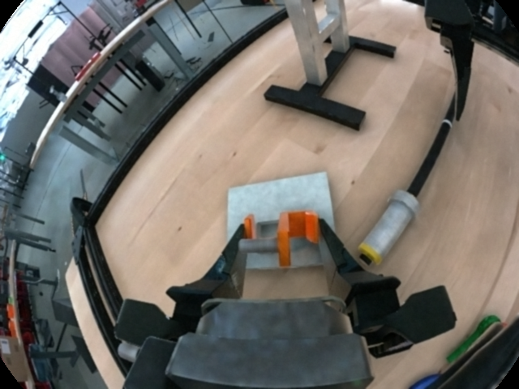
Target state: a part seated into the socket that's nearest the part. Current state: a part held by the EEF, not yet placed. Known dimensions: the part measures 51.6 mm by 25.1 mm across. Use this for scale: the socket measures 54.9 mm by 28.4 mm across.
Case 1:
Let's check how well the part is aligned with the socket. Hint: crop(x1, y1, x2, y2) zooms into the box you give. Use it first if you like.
crop(220, 150, 340, 270)
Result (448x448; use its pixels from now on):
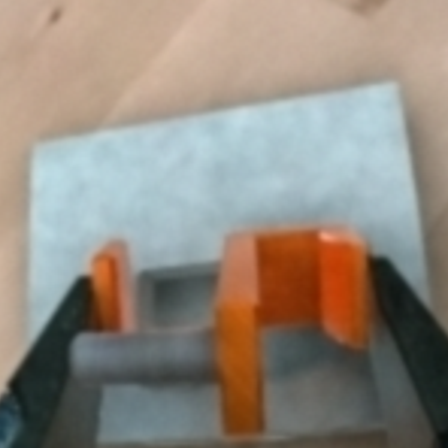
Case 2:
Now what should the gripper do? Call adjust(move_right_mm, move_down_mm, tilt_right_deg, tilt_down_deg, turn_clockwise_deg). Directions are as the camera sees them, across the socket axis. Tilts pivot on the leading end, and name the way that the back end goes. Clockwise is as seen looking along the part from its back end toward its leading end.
adjust(3.0, 4.5, -11, -26, -3)
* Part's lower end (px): (230, 289)
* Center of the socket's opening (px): (254, 317)
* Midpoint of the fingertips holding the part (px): (229, 284)
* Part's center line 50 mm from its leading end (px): (223, 366)
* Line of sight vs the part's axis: 13.5 deg
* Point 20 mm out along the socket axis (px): (233, 300)
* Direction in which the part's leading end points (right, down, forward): [0.12, -0.08, 0.99]
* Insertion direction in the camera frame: [0.34, 0.35, 0.87]
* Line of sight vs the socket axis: 15.8 deg
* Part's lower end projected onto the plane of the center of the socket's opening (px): (241, 299)
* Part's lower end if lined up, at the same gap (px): (244, 309)
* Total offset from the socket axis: 5 mm
